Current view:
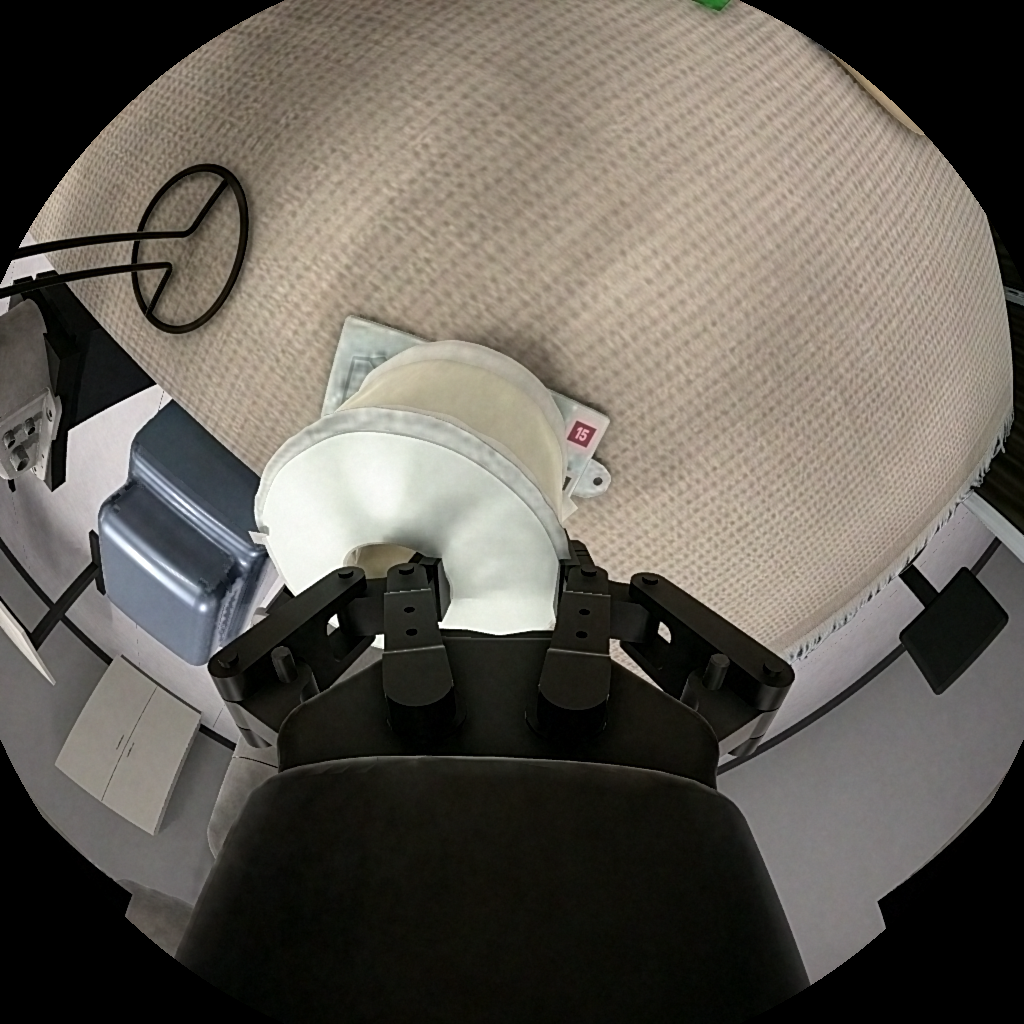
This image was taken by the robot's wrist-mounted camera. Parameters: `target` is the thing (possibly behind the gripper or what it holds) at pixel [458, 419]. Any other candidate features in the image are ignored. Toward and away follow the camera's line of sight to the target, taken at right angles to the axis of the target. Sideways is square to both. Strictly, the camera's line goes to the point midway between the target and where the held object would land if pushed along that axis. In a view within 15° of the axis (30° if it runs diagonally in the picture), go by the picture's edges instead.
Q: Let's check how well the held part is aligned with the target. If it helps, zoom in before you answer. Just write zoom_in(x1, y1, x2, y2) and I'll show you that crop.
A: zoom_in(230, 220, 690, 680)
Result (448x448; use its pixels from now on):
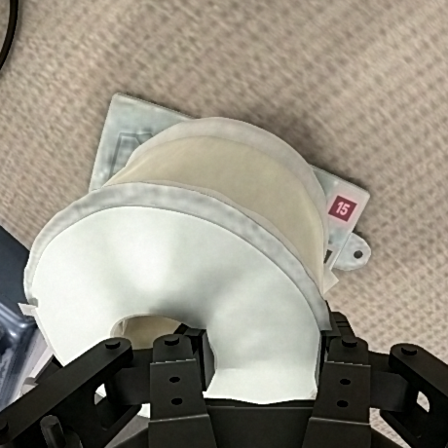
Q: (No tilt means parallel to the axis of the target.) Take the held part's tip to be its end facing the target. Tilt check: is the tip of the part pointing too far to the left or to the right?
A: right
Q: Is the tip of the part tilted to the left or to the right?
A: The tip is tilted to the right.
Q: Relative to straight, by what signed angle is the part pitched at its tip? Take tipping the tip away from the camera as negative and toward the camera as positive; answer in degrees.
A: +7.7°
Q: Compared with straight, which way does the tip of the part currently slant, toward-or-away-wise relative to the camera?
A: Toward the camera
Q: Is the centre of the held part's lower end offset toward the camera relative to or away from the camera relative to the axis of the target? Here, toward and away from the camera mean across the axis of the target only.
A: away
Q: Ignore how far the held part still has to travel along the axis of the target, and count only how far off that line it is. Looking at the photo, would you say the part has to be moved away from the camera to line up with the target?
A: No
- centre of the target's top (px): (222, 194)
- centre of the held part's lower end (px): (212, 225)
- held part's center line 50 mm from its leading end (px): (187, 275)
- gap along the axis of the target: 22 mm
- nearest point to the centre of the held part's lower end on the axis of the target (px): (217, 206)
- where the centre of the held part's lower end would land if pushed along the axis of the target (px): (217, 211)
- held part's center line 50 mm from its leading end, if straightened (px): (197, 266)
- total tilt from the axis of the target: 8.5°
